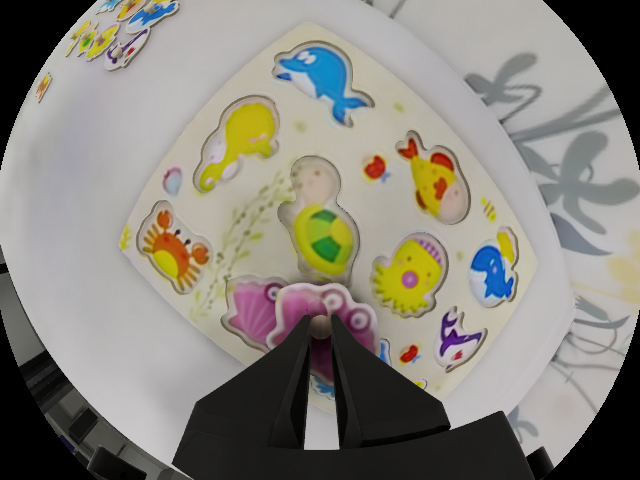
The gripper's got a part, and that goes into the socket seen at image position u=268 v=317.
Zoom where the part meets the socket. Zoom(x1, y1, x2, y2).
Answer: zoom(180, 140, 490, 450)
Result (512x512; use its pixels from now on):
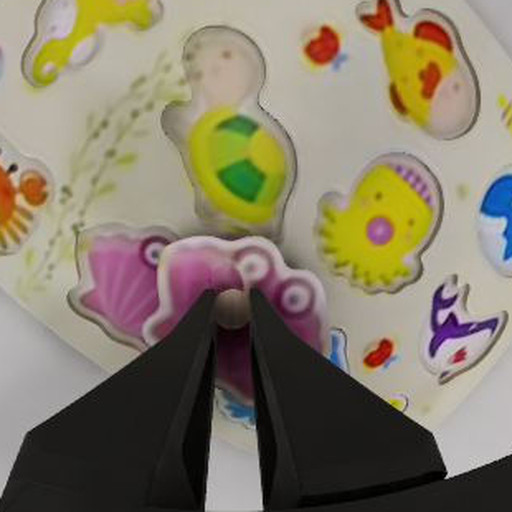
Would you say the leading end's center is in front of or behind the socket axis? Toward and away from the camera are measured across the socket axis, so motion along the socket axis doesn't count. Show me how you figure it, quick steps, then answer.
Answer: Leading end at (238, 315), socket at (145, 293)
Gap along the axis ≈ 19.7 mm
Pushed straight in, it lands at (233, 291)
Its miss has a component of 8.5 px toward the viewer
Scale that way ≈ 2.36 px/mm
Offset = 8.5 / 2.36 = 3.6 mm
So: In front
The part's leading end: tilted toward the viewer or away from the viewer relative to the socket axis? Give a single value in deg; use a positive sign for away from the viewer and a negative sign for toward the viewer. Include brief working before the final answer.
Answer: Leading end at (238, 315)
10 mm back along its center line: (239, 320)
If it were straight, that would be at (242, 331)
The difference has a component of 9.8 px toward the viewer
At about 2.79 px/mm, that's 9.8 / 2.79 = 3.5 mm
Its tail end leans asin(3.5 / 10) = 20° that way, so its leading end points away from the viewer
So: 20
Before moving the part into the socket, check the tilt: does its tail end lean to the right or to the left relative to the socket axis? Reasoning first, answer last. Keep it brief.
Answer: Leading end at (238, 315)
10 mm back along its center line: (239, 320)
If it were straight, that would be at (242, 331)
The difference has a component of 3.3 px to the left
At about 3.27 px/mm, that's 3.3 / 3.27 = 1.0 mm
Its tail end leans asin(1.0 / 10) = 6° that way, so its leading end points to the right
So: Left
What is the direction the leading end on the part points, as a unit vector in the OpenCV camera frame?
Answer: [-0.01, 0.26, 0.96]
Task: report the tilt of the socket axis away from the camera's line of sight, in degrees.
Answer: 27°
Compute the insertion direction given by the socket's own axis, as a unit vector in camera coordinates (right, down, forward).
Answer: [-0.08, -0.10, 0.99]
